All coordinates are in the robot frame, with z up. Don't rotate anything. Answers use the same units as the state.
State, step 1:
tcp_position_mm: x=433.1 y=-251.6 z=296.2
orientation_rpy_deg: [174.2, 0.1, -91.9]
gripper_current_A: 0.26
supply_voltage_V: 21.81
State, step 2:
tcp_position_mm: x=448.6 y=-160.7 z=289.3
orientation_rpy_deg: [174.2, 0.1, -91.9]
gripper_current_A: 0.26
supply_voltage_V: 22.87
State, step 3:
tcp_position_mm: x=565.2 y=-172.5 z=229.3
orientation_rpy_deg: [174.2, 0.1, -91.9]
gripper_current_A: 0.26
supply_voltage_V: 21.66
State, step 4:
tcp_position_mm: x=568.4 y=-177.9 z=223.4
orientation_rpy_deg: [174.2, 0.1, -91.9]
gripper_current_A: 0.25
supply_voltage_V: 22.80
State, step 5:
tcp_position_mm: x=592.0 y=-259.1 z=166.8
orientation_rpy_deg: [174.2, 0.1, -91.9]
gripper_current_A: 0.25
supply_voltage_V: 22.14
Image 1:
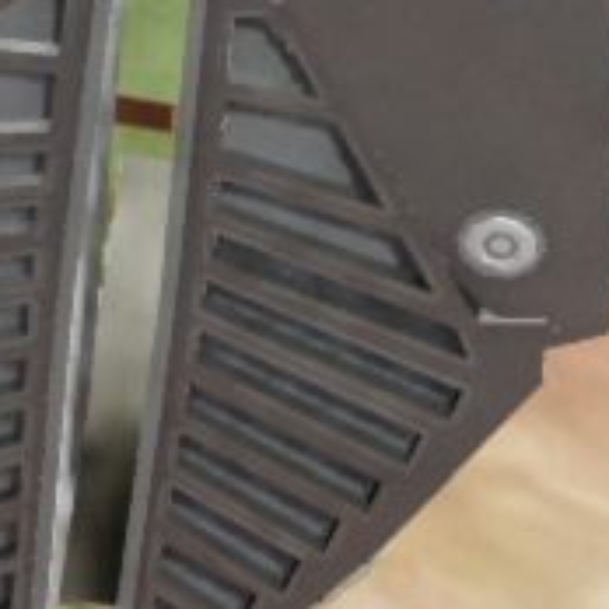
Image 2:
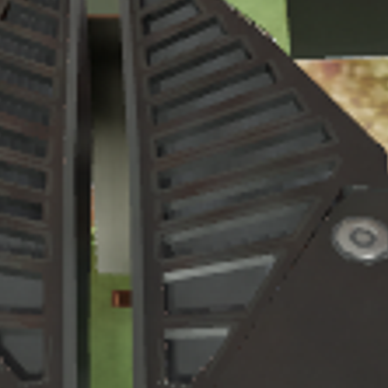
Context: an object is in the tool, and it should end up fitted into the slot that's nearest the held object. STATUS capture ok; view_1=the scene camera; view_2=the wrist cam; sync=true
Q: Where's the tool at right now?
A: x=592.0 y=-259.1 z=166.8
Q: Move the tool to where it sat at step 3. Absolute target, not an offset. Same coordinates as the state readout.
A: x=565.2 y=-172.5 z=229.3
